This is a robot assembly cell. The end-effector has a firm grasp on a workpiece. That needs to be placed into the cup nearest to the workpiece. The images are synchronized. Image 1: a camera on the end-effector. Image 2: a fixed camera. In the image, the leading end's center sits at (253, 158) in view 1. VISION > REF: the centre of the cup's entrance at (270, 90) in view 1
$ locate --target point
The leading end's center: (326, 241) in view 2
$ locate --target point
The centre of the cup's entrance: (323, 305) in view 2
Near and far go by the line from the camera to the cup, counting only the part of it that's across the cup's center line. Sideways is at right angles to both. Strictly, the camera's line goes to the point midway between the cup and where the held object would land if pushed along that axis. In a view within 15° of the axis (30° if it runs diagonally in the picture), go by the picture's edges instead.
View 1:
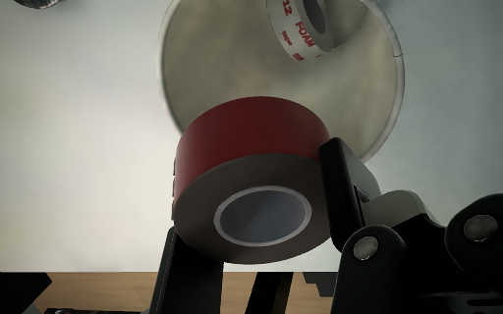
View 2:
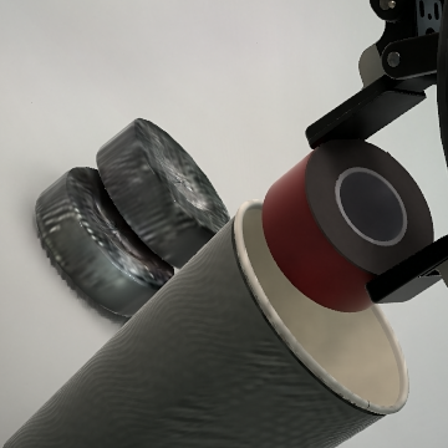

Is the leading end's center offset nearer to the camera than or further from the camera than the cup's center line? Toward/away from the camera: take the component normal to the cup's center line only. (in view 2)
Nearer

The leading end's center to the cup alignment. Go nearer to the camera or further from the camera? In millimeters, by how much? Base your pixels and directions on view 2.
7.4 mm further

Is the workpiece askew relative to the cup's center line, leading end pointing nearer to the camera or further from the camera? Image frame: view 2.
Further

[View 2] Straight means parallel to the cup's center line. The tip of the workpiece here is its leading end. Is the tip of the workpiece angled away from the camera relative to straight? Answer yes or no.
yes

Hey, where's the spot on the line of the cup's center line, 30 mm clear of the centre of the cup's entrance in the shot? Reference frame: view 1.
(248, 132)

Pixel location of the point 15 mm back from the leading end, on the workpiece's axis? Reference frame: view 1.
(258, 192)

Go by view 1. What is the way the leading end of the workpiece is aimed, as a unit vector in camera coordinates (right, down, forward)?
[-0.10, -0.70, 0.71]

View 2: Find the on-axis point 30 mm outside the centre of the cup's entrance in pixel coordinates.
(389, 252)

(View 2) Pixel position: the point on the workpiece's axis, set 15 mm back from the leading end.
(352, 220)

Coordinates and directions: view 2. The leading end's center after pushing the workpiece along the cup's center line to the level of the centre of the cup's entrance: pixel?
(287, 272)

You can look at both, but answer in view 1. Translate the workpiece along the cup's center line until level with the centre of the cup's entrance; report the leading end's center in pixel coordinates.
(264, 132)

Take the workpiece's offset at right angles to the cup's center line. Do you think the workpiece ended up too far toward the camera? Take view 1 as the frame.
No

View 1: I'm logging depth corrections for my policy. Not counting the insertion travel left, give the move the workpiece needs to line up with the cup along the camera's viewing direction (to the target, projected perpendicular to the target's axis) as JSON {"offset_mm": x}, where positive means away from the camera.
{"offset_mm": -17.1}
